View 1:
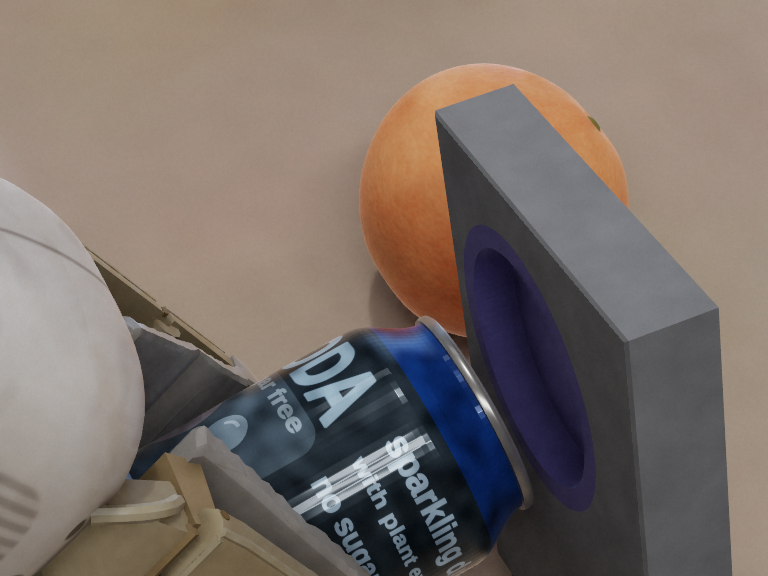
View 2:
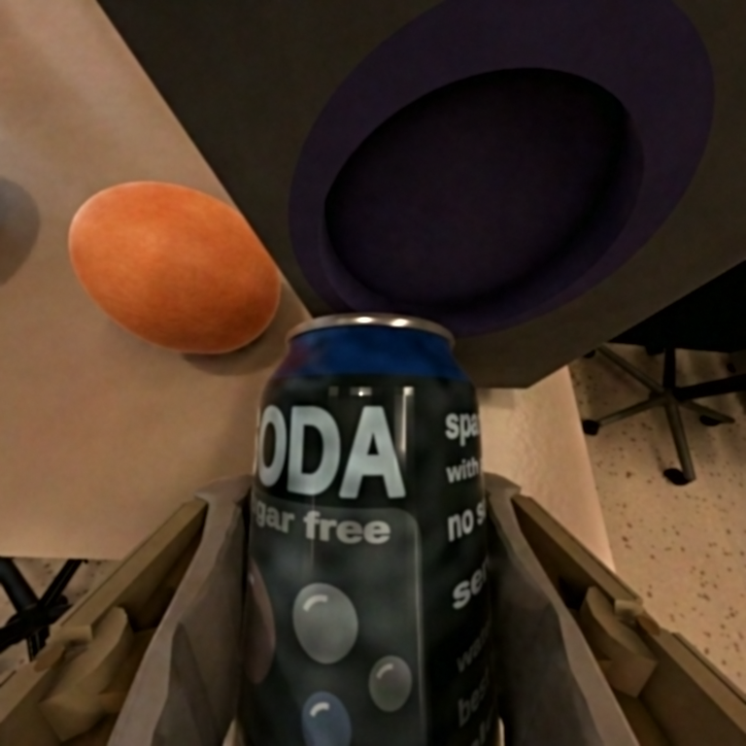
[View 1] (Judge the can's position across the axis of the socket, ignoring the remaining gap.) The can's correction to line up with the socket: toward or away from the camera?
Toward
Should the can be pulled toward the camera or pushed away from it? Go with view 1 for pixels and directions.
pulled
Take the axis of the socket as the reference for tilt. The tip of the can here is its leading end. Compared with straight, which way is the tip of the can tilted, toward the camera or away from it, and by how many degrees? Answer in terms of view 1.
Toward the camera, 6°
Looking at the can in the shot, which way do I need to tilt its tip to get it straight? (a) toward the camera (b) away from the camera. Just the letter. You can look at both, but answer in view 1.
b
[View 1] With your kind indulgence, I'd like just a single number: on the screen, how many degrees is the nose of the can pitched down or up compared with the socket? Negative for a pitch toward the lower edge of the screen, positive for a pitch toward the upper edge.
+9°
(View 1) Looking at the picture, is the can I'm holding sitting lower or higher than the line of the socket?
lower
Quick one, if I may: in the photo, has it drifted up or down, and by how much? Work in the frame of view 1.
Down, 5.3 mm
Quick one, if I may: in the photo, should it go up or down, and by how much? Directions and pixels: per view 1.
Up, 5.3 mm
